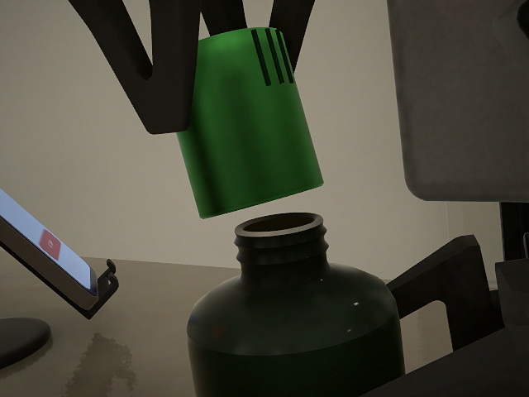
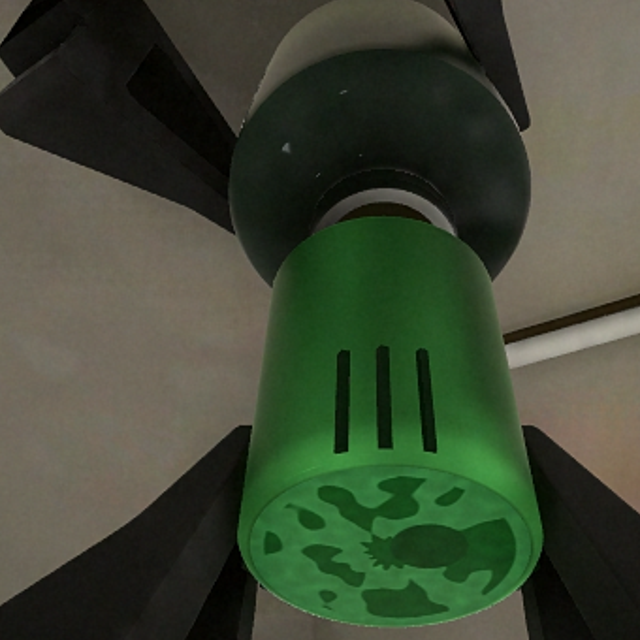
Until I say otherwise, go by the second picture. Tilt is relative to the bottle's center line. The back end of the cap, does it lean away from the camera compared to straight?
Yes
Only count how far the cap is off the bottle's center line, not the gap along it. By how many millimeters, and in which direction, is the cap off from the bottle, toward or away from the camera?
5.5 mm away from the camera
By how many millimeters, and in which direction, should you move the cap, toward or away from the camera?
5.5 mm toward the camera
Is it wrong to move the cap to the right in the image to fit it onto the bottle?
No
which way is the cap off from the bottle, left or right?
left
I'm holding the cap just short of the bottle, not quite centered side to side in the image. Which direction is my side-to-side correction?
Rightward.
